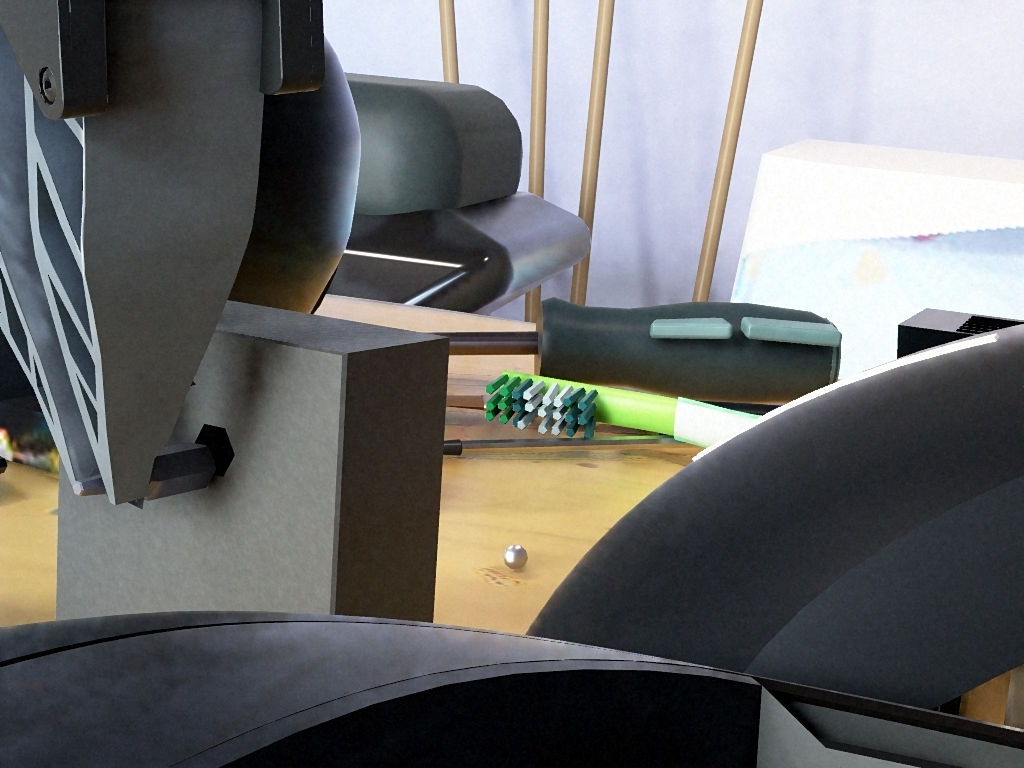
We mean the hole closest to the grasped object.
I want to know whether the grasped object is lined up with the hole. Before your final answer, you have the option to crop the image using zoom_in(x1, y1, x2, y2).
zoom_in(50, 320, 290, 560)
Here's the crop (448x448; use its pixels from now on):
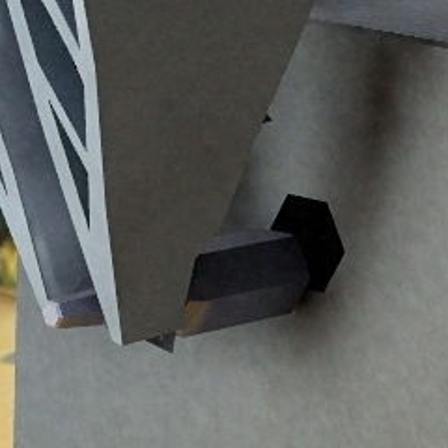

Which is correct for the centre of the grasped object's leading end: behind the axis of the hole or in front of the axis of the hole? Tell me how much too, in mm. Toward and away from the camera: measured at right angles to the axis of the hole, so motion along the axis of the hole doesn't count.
behind, 2.4 mm

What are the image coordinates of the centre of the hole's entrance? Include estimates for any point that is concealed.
(305, 243)

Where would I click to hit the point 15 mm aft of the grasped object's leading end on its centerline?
(148, 297)

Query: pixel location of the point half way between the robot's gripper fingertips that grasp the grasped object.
(192, 322)

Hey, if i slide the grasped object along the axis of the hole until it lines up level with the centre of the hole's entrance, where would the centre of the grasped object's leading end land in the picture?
(288, 267)

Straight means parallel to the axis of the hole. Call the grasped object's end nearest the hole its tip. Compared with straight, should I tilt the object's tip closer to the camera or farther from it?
Closer to the camera.

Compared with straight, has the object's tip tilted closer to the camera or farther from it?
Farther from the camera.

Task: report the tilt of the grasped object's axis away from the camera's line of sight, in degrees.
42°

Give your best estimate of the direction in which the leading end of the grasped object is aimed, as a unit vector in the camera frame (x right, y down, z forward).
[0.52, -0.10, 0.85]

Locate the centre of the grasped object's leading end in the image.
(282, 268)

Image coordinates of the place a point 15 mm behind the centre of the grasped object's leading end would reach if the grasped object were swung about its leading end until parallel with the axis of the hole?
(143, 298)
